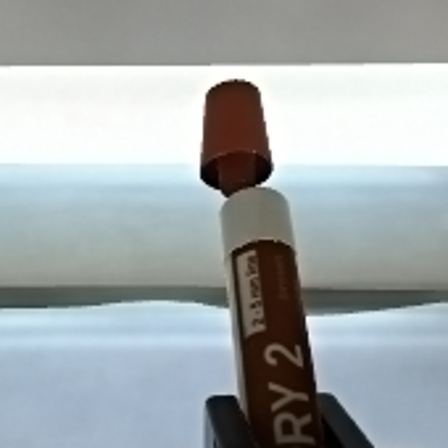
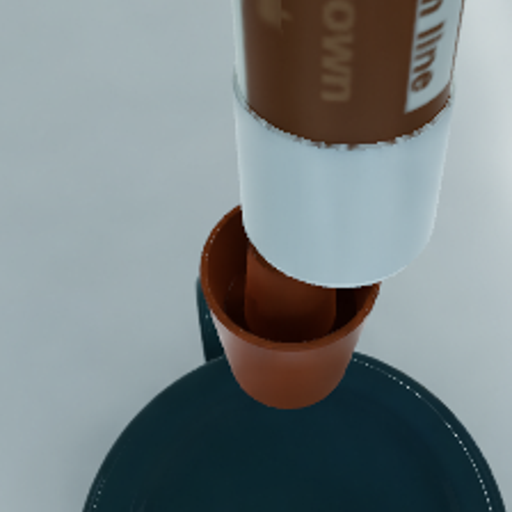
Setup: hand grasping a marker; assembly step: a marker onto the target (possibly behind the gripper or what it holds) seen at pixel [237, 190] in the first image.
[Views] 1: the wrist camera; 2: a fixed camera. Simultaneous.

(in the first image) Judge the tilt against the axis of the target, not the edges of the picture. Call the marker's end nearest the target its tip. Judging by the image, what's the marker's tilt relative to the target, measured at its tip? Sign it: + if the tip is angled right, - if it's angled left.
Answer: -3°

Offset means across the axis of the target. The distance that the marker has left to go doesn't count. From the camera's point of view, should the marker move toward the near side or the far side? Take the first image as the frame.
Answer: Toward the near side.

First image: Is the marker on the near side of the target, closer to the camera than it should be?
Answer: No

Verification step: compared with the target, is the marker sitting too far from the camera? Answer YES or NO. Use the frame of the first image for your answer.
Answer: YES

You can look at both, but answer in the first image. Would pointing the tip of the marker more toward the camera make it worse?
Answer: No

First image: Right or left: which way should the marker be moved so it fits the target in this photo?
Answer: left

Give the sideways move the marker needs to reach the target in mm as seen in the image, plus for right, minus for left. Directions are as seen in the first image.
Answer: -4 mm
